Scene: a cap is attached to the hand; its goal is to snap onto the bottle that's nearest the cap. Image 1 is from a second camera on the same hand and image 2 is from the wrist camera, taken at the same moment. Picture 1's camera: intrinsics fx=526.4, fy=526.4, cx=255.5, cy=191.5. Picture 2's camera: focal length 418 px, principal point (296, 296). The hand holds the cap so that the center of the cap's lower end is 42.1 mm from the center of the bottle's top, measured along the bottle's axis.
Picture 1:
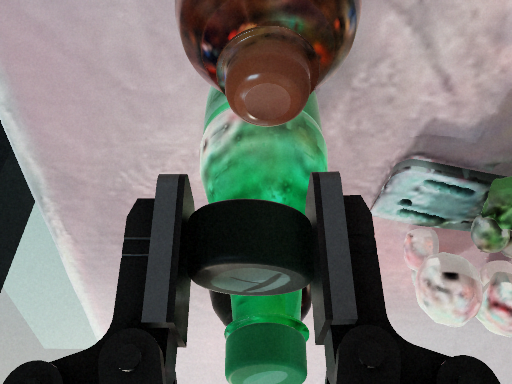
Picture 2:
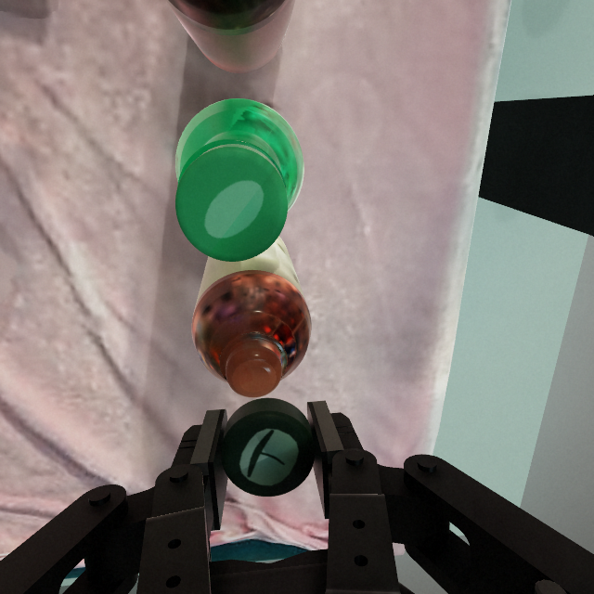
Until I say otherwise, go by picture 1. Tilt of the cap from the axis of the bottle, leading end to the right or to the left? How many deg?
left, 1 degree
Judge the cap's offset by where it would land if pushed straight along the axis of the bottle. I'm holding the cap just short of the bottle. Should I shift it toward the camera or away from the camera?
I should shift it toward the camera.
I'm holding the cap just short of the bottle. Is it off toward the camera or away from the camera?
It's off away from the camera.
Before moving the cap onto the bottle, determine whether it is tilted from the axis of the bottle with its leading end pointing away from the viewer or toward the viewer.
toward
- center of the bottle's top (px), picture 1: (267, 102)
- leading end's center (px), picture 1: (249, 221)
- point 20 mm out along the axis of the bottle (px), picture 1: (268, 148)
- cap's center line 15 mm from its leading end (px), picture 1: (249, 278)
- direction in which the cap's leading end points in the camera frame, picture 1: [0.00, -0.90, 0.44]
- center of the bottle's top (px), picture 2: (254, 379)
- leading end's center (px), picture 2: (268, 435)
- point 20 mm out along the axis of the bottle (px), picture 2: (255, 407)
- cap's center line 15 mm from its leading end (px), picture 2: (269, 457)
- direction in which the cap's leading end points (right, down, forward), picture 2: [-0.09, -0.13, 0.99]
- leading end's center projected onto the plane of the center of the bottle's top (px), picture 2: (264, 370)
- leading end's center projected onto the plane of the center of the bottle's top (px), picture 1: (251, 113)
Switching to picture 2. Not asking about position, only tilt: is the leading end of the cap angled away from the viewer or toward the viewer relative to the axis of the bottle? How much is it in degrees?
away, 16 degrees
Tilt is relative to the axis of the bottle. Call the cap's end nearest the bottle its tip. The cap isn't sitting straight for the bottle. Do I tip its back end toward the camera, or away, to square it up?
Away
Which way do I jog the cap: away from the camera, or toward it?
away
